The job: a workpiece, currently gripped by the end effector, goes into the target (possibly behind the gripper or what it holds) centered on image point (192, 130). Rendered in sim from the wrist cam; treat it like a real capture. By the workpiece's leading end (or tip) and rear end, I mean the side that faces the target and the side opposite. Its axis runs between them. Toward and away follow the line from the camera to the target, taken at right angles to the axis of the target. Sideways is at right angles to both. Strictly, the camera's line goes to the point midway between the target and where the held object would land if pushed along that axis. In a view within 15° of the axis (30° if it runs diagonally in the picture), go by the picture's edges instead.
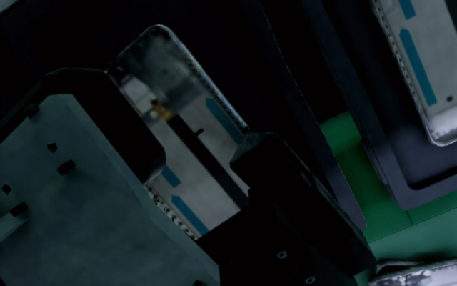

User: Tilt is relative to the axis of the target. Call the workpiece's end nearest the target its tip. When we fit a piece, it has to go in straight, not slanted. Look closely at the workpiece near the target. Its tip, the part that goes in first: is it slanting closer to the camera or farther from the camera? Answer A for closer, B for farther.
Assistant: A

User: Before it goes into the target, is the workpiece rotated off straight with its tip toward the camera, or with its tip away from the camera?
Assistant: It's rotated with its tip toward the camera.

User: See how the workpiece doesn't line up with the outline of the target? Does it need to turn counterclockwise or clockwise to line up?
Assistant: clockwise

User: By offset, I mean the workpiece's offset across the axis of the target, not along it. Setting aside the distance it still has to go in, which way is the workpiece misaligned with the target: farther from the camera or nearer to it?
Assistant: Farther

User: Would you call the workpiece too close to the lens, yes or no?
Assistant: No

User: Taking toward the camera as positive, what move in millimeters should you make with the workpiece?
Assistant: 7.1 mm

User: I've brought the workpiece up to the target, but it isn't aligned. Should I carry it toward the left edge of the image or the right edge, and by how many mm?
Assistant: The left edge, 21.4 mm
